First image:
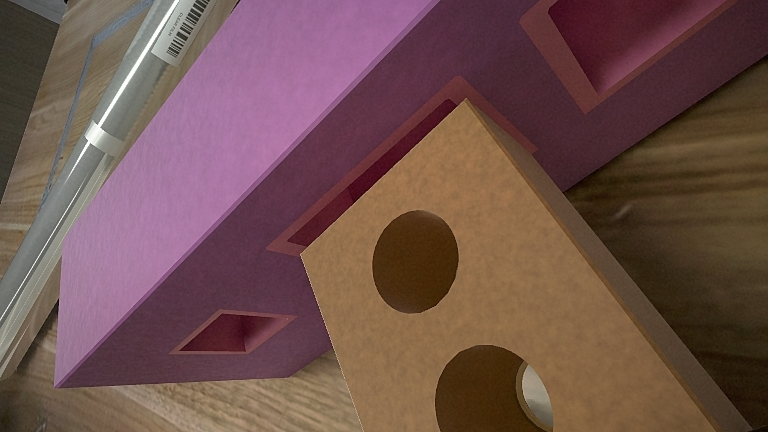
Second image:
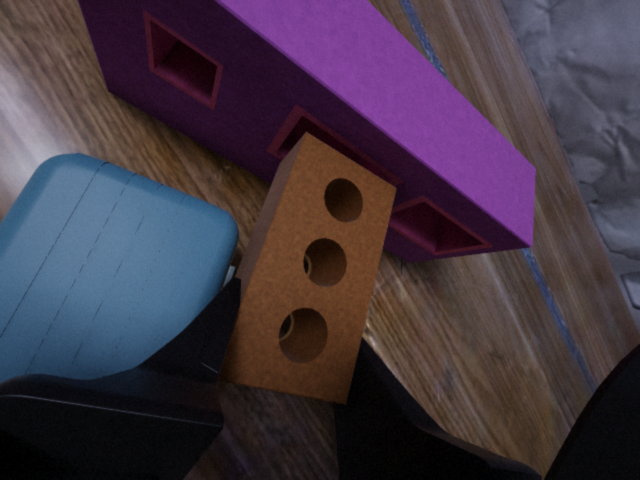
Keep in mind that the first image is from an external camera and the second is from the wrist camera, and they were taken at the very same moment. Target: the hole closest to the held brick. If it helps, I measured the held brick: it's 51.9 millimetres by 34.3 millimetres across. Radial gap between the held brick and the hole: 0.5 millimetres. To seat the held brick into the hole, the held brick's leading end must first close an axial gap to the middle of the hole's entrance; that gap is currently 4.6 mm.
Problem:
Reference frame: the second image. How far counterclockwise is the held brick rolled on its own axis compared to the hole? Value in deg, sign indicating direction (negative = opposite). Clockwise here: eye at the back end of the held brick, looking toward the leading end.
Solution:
0

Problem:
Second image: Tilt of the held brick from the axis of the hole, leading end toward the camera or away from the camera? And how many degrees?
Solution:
Toward, 3°

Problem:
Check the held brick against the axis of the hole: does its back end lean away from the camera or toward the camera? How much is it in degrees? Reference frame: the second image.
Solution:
Away, 3°

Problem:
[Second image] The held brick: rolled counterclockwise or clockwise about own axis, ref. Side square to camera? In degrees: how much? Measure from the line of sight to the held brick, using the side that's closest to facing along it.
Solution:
Clockwise, 22°
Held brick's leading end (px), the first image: (417, 202)
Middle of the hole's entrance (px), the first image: (404, 198)
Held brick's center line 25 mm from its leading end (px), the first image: (467, 289)
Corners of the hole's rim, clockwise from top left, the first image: (285, 241), (448, 97), (518, 156), (375, 263)
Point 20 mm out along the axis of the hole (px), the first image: (434, 264)
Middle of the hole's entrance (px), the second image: (331, 165)
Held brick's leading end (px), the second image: (336, 175)
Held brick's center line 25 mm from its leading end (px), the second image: (322, 218)
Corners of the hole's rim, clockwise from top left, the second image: (302, 115), (392, 179), (352, 200), (275, 152)
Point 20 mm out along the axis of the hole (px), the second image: (319, 197)
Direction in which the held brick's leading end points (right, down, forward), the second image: [0.28, -0.91, 0.29]
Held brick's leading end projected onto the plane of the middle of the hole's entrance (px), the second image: (339, 167)
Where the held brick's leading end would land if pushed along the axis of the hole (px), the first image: (410, 187)

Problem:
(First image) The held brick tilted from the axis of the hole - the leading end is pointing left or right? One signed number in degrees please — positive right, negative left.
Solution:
-4

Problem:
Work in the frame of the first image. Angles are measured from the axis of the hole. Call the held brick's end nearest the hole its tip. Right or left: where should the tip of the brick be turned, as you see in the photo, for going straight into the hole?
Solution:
right
